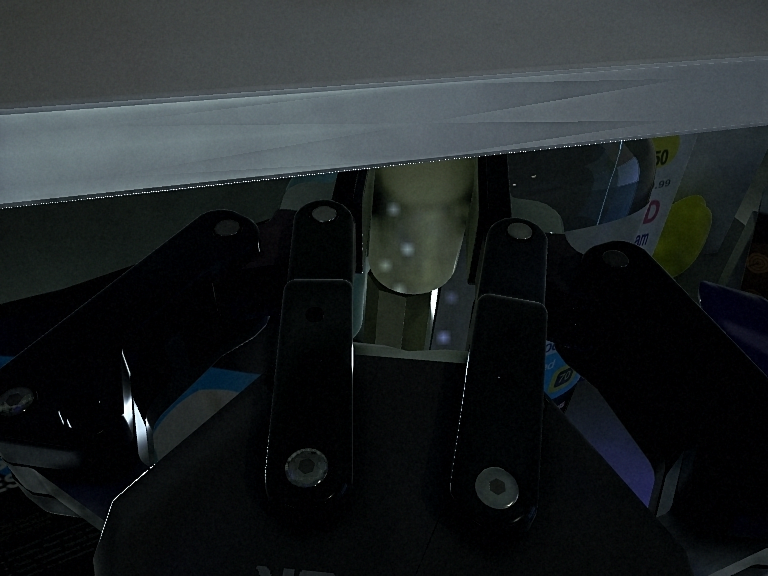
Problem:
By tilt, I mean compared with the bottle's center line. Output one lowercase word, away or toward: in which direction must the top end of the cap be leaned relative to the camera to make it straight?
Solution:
away
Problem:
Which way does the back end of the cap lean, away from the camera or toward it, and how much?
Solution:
Toward the camera, 14 degrees.
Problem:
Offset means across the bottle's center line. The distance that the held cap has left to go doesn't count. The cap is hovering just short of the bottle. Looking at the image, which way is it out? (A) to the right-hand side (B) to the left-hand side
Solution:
A
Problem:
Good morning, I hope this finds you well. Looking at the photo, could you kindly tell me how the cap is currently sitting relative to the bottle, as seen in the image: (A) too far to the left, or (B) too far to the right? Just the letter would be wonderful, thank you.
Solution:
B
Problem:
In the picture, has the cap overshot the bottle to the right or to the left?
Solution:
It has overshot to the right.
